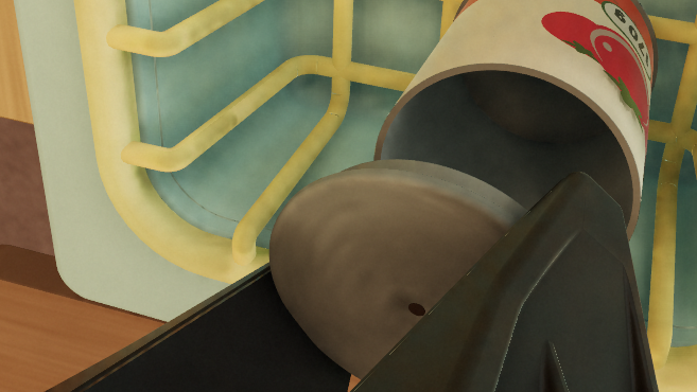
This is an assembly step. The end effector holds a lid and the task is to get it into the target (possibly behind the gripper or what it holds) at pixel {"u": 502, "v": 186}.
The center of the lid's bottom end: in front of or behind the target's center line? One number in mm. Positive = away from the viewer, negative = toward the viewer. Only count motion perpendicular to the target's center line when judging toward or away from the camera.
3.7
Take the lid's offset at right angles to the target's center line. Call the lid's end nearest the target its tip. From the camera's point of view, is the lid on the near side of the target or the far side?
The far side.
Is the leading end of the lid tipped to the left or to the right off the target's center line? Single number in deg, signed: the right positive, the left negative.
1
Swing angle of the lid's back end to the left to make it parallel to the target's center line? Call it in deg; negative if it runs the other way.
-1
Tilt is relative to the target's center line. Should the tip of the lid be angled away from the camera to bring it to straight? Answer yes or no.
yes
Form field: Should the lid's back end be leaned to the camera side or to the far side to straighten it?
The back end should be leaned 9° to the camera side.
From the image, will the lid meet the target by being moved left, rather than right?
No
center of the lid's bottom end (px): (434, 271)
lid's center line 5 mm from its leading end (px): (423, 296)
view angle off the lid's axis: 50°
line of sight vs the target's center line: 34°
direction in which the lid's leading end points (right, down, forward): [0.31, -0.55, 0.78]
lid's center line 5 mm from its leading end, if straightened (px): (425, 293)
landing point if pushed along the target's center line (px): (468, 192)
